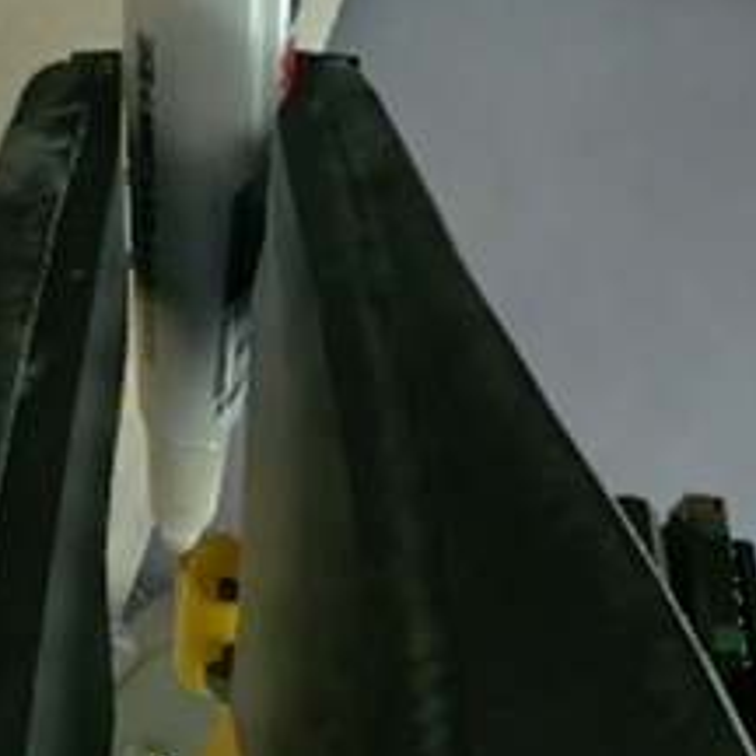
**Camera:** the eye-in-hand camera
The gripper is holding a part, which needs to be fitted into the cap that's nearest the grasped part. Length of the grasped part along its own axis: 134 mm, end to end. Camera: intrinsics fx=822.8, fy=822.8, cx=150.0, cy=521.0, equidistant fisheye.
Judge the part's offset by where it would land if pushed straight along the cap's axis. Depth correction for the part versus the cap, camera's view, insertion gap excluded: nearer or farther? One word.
nearer
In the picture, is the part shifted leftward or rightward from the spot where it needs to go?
It's shifted leftward.
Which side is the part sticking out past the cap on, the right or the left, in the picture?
left
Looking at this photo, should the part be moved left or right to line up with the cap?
It should be moved right.
